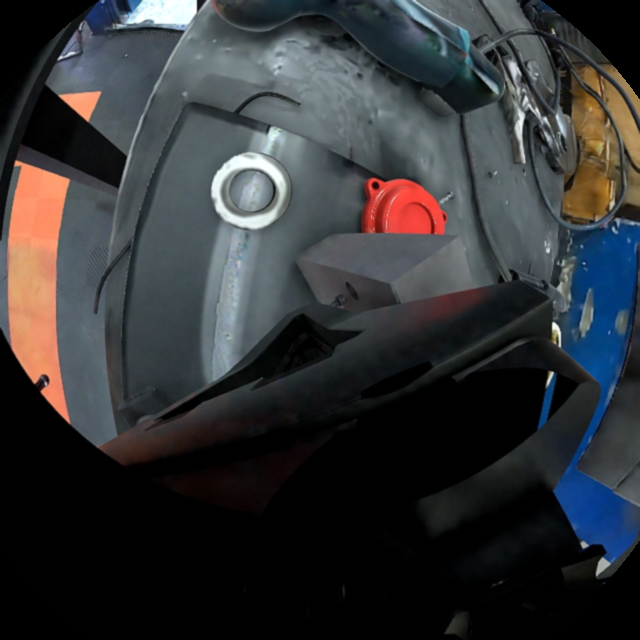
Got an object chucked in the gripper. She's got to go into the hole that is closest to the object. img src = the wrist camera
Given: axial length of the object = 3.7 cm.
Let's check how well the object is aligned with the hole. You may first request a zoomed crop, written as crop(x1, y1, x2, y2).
crop(280, 230, 380, 330)
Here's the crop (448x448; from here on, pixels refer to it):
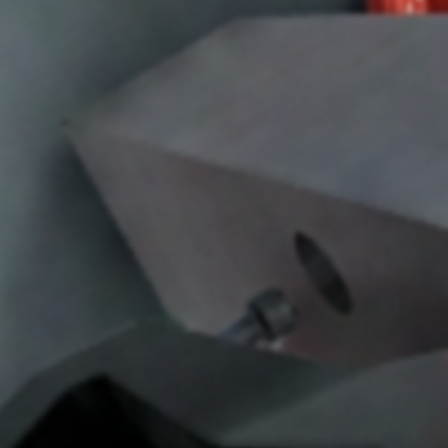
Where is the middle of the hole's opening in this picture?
[323, 274]
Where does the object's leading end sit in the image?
[286, 305]
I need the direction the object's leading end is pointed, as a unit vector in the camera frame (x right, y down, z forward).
[0.83, -0.54, 0.13]
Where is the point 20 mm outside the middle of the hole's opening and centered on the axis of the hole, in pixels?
[105, 418]
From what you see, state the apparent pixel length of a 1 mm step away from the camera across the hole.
3.8
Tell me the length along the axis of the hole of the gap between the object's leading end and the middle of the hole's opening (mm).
2 mm
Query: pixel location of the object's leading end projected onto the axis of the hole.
[305, 286]
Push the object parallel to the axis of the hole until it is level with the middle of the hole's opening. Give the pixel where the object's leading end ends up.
[303, 294]
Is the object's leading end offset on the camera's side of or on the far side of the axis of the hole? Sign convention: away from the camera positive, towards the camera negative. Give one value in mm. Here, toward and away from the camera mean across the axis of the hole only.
+8
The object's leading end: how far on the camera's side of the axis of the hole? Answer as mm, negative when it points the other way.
-8
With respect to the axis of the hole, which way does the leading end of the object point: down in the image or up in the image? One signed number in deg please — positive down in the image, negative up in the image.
+0.5
